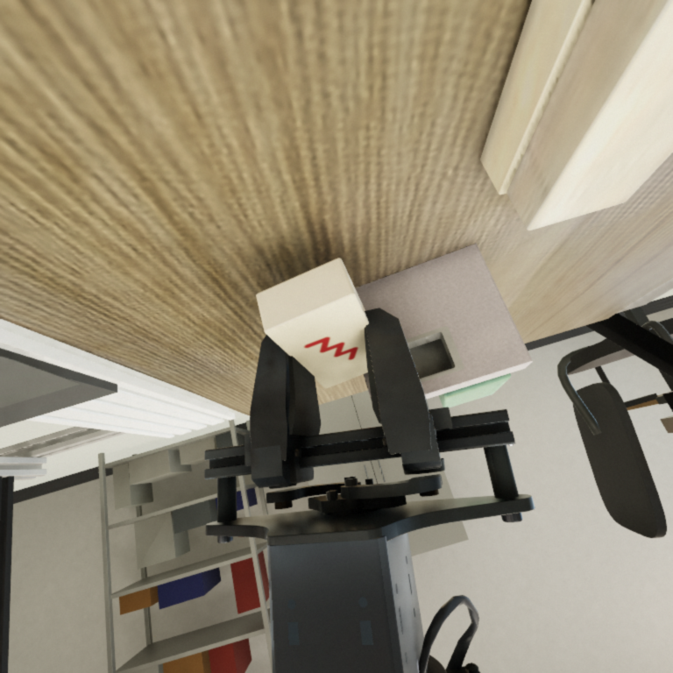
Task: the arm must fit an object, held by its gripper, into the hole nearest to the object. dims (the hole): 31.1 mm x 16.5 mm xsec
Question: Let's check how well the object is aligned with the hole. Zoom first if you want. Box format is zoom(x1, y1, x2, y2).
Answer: zoom(170, 180, 530, 540)
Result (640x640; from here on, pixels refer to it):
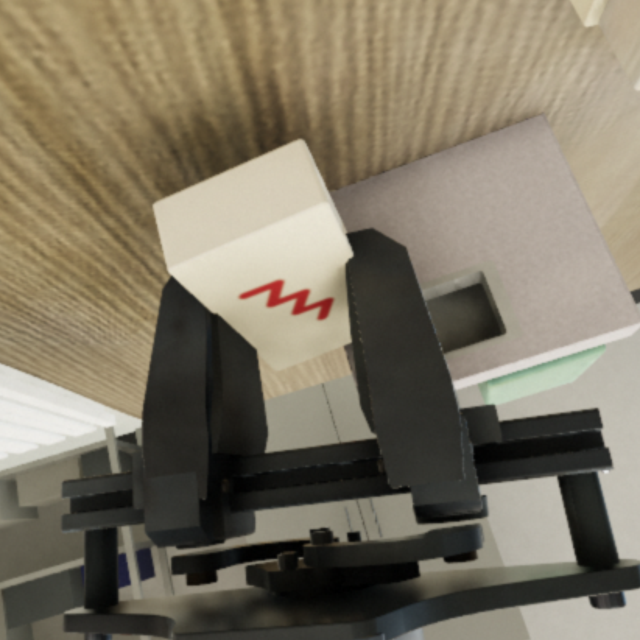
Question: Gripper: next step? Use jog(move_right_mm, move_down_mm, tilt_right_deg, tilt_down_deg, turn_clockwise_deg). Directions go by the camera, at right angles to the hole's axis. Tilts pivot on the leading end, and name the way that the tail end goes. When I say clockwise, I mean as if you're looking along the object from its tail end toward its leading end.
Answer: jog(26.4, 0.2, 2, 8, 4)
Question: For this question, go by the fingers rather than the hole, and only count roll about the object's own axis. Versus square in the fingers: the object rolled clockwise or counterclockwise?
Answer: Counterclockwise
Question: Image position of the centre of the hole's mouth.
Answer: [431, 321]
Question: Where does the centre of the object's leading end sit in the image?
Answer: [322, 324]
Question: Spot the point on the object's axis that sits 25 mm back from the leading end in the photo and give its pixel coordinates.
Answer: [294, 284]
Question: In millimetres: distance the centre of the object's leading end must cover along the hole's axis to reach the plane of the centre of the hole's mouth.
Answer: Can't tell exactly from nearly end-on: roughly 0 to 12 mm. A look from the side would help.
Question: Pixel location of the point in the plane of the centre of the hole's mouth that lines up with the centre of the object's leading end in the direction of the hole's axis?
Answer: [325, 326]
